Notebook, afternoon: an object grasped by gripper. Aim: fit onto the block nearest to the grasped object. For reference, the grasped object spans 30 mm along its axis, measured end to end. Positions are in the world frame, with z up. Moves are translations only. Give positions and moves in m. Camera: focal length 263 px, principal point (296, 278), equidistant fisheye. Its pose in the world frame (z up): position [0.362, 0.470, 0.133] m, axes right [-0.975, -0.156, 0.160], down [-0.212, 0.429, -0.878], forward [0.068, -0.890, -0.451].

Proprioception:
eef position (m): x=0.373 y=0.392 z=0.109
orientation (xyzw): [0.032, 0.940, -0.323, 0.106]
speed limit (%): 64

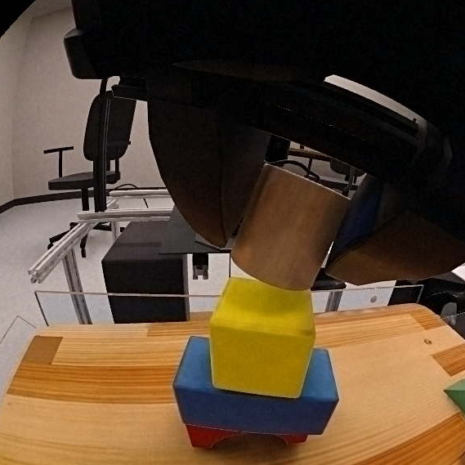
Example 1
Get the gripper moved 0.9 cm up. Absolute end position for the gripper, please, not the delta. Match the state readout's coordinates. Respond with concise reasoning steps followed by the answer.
Now at x=0.373 y=0.392 z=0.109
Move by x=0.000 y=0.000 z=0.009
x: 0.373 + 0.000 = 0.373
y: 0.392 + 0.000 = 0.392
z: 0.109 + 0.009 = 0.118
So: x=0.373 y=0.392 z=0.118
